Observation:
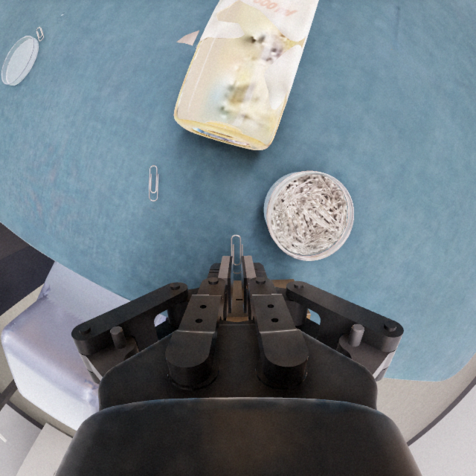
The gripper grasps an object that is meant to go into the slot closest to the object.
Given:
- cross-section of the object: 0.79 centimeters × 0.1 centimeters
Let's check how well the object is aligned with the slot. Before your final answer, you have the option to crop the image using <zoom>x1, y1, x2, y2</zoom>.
<zoom>190, 210, 290, 310</zoom>
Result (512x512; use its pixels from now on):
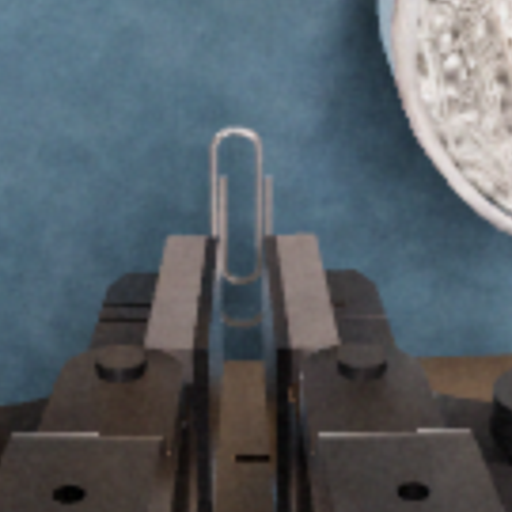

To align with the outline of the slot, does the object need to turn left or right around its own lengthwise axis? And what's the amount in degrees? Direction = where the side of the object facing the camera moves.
Unclear from this view: somewhere between 9 deg left and 22 deg right. A closer look or another angle would help.

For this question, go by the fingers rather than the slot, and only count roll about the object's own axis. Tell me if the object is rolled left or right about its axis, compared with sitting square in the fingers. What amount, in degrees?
Can't tell exactly from this view: somewhere between 22 deg left and 9 deg right. I'd look again from closer, or from another side.

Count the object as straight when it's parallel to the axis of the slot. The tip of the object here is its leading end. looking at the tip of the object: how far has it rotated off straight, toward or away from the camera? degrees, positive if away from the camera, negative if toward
+4°

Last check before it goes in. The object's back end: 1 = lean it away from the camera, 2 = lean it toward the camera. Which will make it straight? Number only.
1

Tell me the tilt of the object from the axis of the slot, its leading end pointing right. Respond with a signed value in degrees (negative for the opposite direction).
0

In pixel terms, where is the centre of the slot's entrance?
(262, 458)

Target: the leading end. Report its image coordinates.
(242, 326)

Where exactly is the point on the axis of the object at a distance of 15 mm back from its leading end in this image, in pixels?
(241, 225)

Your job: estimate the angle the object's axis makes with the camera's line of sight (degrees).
61

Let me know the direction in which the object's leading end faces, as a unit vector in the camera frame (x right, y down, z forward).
[0.01, 0.94, 0.35]

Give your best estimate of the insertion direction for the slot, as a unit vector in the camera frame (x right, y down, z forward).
[0.01, 0.96, 0.28]

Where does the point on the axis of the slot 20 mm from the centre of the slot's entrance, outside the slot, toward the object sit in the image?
(261, 331)

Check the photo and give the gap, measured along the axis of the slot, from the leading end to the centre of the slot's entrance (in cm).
2.0

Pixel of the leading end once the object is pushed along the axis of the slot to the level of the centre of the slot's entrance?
(244, 456)

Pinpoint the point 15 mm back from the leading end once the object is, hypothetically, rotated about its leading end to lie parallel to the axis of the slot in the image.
(240, 222)
